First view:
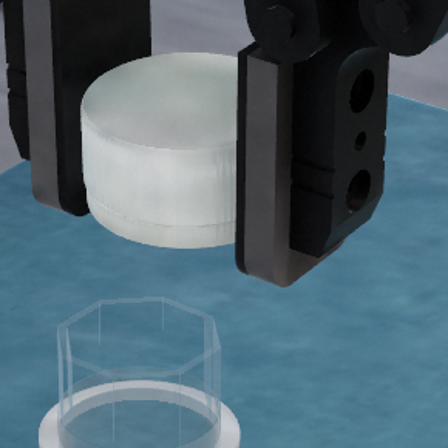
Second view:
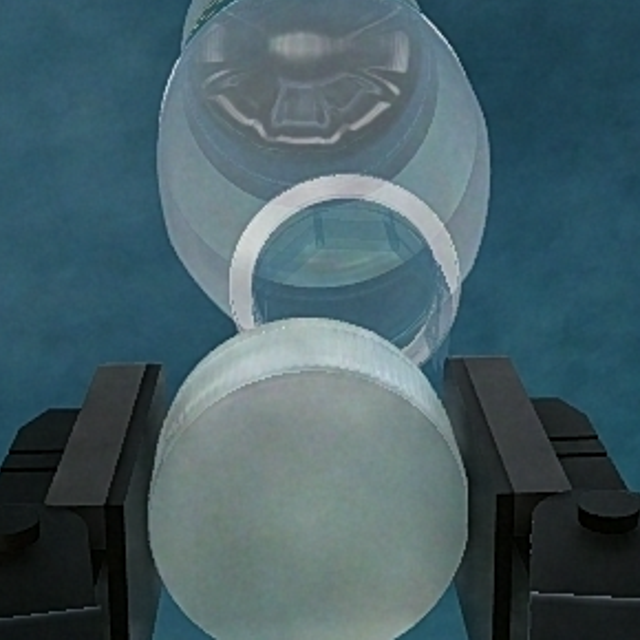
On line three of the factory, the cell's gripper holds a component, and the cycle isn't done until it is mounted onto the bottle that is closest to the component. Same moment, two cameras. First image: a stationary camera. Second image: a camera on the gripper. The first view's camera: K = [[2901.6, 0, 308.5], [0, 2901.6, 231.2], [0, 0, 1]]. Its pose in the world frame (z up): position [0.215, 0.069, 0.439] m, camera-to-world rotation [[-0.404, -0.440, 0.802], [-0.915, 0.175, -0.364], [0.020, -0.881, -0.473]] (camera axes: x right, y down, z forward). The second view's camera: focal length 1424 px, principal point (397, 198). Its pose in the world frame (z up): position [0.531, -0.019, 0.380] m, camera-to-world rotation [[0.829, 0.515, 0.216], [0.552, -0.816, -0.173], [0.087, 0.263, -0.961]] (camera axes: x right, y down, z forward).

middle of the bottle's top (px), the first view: (138, 336)
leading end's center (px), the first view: (190, 197)
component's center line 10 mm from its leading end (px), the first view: (188, 137)
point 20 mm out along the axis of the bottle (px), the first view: (137, 221)
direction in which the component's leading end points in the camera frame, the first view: [0.00, 0.86, 0.50]
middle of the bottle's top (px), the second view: (352, 332)
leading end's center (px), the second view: (305, 453)
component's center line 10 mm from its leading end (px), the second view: (308, 492)
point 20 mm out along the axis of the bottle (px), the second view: (363, 397)
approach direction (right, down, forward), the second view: [-0.09, -0.26, 0.96]
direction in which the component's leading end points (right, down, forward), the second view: [-0.09, -0.23, 0.97]
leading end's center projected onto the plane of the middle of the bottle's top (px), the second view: (300, 368)
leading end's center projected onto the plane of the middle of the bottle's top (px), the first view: (190, 336)
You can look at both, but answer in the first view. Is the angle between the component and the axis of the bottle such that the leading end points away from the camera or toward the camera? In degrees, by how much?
2° away
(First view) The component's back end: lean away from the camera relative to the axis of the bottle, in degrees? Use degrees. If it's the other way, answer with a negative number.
-2
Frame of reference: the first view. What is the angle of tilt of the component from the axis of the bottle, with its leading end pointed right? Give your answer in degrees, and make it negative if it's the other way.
+1
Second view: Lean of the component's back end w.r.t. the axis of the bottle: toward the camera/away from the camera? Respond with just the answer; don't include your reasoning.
toward
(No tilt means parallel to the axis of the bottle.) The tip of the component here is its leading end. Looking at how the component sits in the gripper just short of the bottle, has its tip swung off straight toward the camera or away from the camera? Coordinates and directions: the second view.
Its tip has swung 2° away from the camera.
